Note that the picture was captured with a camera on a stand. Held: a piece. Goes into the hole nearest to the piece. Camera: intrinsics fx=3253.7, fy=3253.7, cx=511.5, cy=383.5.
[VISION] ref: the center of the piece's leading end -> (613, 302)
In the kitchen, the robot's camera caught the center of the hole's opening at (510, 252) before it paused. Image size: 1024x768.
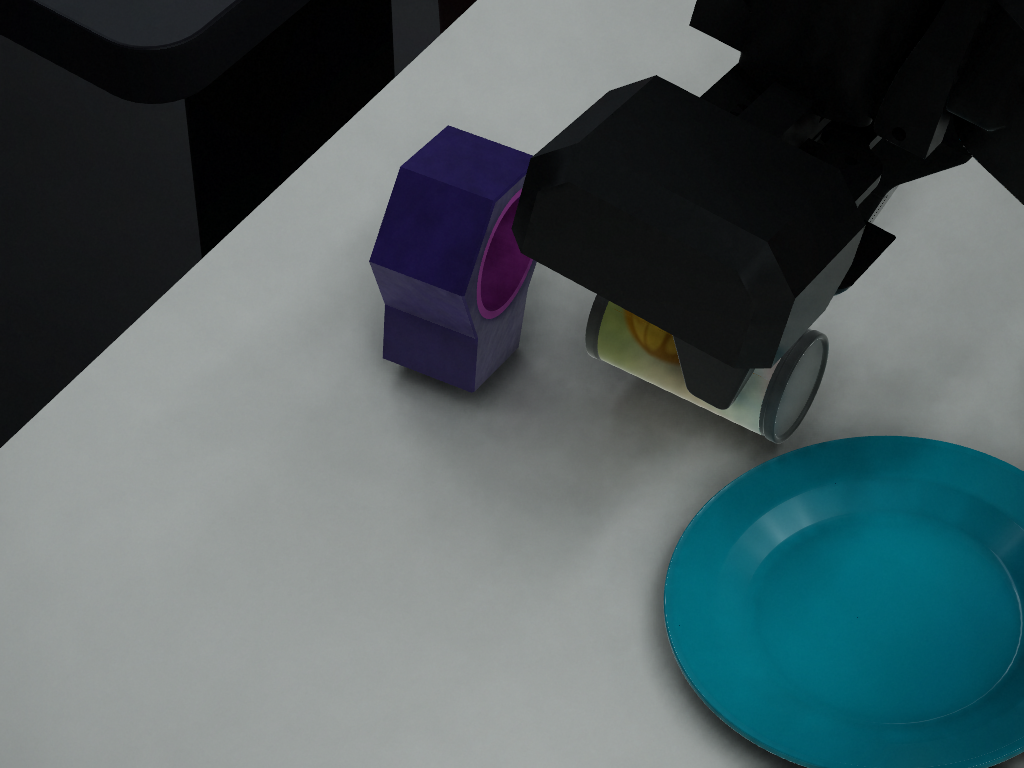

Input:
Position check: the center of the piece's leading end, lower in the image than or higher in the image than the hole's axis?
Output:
Lower
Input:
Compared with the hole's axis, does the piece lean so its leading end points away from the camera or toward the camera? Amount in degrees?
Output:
Away, 1°
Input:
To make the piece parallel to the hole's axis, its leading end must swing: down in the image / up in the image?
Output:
Down
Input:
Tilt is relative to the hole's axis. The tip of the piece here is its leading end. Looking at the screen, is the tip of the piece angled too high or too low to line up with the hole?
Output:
Too high
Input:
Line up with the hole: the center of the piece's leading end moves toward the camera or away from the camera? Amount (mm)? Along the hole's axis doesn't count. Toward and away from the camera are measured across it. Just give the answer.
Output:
Toward, 16.8 mm
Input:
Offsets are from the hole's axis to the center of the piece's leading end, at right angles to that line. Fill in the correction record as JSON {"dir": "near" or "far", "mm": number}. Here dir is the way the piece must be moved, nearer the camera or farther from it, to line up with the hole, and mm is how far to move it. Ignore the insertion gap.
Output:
{"dir": "near", "mm": 16.8}
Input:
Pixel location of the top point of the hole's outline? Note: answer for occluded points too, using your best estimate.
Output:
(532, 193)
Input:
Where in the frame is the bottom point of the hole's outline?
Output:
(488, 311)
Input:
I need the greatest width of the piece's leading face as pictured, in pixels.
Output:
117 px
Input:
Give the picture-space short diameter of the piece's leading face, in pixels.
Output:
38 px
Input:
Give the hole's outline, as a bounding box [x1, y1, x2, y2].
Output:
[480, 193, 539, 311]
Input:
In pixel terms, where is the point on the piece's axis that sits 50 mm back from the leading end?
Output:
(798, 384)
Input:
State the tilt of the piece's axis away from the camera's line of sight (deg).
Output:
71°
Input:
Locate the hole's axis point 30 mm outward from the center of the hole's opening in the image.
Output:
(623, 294)
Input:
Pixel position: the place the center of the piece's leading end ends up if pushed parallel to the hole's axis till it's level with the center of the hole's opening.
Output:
(529, 270)
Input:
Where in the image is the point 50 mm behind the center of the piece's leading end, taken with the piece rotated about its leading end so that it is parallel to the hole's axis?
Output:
(804, 373)
